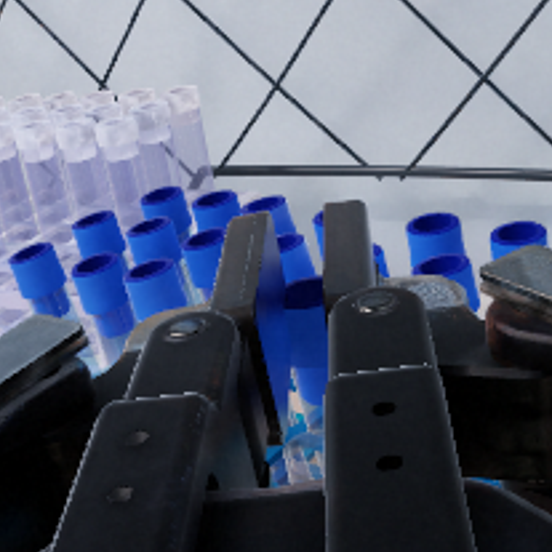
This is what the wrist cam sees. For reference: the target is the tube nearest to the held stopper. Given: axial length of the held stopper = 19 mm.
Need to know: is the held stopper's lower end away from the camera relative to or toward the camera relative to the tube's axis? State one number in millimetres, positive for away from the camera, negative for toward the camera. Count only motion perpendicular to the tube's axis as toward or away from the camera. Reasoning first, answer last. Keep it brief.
Bottom at (329, 393), tube at (316, 446)
Gap along the axis ≈ 12.6 mm
Pushed straight in, it lands at (341, 455)
Its miss has a component of 12.7 px toward the camera
Scale that way ≈ 3.02 px/mm
Offset = 12.7 / 3.02 = 4.2 mm
Final answer: -4.2
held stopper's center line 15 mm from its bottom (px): (314, 313)
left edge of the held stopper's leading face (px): (300, 398)
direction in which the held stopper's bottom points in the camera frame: [0.15, 0.92, 0.37]
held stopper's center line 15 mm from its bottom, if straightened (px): (315, 313)
